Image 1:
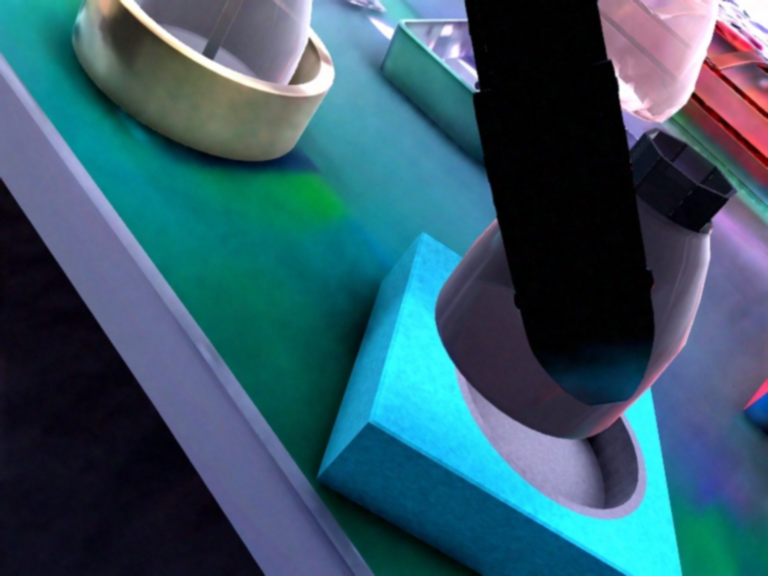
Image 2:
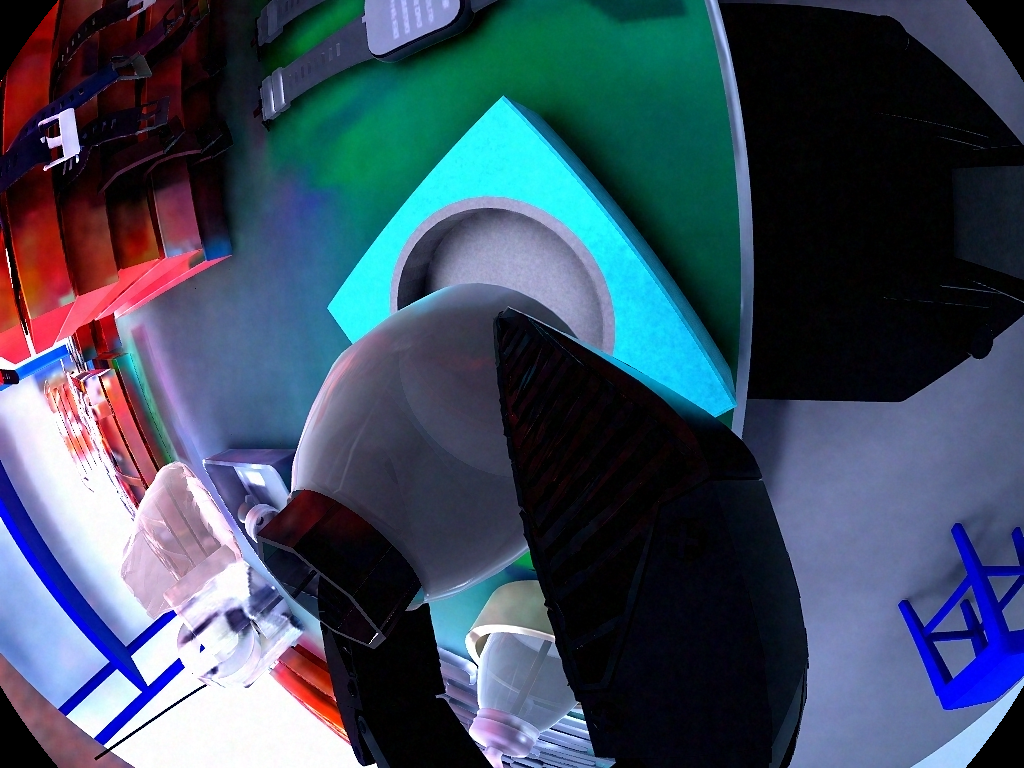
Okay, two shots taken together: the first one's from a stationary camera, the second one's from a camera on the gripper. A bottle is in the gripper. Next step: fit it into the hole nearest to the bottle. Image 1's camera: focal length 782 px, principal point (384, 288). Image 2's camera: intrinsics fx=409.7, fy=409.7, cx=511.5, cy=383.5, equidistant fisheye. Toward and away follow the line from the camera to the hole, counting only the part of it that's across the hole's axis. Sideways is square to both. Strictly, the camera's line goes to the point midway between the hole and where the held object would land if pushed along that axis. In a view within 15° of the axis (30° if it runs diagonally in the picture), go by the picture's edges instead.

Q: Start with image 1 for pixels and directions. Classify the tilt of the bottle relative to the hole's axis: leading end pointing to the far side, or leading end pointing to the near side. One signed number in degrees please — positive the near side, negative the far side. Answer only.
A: -2
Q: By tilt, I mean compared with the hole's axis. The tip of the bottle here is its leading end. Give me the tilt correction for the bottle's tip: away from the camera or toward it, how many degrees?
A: Toward the camera, 2°
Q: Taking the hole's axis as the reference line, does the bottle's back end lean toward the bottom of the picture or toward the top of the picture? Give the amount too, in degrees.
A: up, 3°
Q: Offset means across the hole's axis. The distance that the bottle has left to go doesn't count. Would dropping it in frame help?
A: Yes
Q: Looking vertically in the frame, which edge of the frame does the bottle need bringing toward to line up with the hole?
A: The bottom edge
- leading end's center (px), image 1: (522, 355)
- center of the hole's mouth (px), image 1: (552, 410)
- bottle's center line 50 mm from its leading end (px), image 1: (621, 242)
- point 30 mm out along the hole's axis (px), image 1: (618, 351)
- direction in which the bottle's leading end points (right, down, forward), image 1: [-0.46, 0.69, 0.55]
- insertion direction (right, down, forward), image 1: [-0.52, 0.66, 0.54]
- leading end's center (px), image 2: (491, 389)
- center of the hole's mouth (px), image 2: (488, 324)
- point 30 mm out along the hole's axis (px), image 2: (432, 359)
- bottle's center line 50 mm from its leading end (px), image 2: (400, 496)
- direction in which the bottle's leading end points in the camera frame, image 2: [0.35, -0.45, 0.82]
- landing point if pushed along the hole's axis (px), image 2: (498, 383)
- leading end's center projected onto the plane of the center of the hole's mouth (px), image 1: (513, 364)
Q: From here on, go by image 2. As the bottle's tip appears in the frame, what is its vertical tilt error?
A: Tip tilted up
